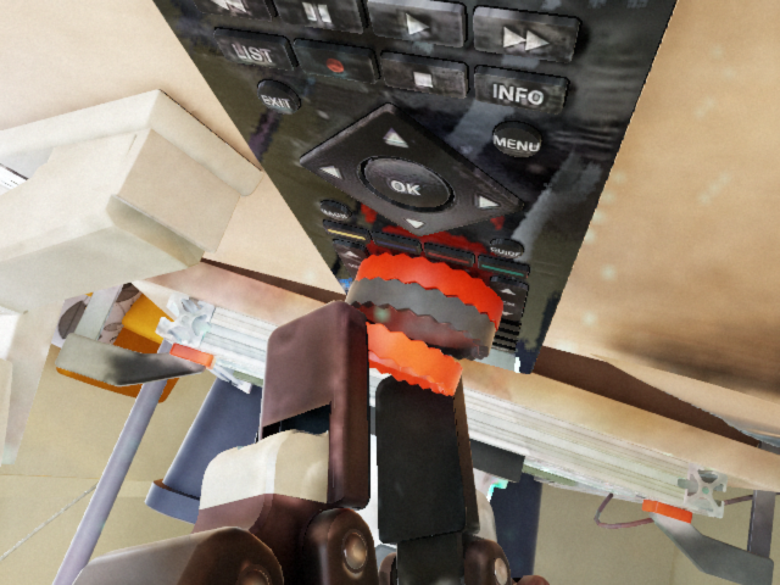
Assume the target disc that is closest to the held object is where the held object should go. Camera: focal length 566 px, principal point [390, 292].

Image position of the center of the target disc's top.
[414, 334]
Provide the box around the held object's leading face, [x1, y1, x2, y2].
[321, 308, 463, 369]
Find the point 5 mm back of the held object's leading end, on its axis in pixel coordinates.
[383, 361]
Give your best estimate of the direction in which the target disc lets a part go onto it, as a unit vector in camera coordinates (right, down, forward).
[0.30, -0.91, 0.28]
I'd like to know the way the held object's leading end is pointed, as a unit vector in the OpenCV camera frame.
[0.37, -0.91, 0.21]
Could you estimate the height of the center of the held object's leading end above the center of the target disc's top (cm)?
0.23 cm
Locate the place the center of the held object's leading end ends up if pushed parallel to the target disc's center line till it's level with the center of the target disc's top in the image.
[395, 330]
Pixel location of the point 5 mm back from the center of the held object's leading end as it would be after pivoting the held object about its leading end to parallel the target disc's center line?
[384, 361]
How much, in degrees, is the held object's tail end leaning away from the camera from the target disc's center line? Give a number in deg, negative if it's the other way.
4
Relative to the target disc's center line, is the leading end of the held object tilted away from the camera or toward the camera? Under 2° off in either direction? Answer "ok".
toward
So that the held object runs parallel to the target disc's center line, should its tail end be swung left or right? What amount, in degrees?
right, 4°
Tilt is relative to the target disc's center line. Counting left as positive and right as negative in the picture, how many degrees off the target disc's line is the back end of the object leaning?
4°
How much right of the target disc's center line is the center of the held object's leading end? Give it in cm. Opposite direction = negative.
-0.42
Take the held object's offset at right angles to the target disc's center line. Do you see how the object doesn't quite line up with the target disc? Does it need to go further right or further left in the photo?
It needs to go further right.
